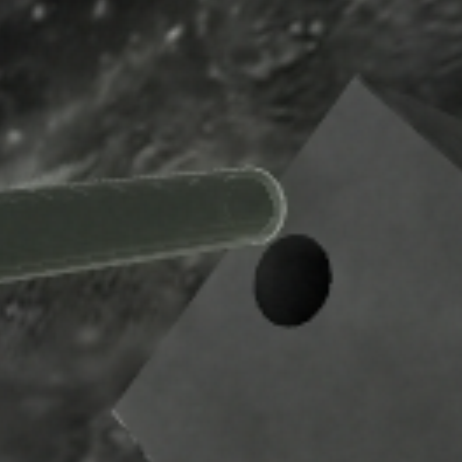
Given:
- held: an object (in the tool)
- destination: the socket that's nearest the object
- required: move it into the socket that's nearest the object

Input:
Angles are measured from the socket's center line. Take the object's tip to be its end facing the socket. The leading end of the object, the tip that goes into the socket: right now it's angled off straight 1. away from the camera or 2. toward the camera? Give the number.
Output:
1

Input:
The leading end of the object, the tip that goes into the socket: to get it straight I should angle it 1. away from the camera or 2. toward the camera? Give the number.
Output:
2

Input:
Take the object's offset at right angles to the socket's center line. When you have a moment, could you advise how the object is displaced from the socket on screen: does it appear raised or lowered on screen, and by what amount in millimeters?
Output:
Raised, 7.6 mm

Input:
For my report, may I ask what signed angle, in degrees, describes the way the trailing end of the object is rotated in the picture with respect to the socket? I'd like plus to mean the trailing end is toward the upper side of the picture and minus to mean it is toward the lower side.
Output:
-13°

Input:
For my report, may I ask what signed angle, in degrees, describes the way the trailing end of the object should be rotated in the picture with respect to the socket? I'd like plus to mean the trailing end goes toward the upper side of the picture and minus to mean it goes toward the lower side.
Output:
+13°
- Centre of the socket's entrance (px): (291, 280)
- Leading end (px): (251, 205)
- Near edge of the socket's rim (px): (328, 292)
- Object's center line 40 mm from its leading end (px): (61, 228)
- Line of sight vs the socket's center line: 38°
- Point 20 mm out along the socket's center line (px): (193, 251)
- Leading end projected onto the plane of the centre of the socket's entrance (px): (301, 222)
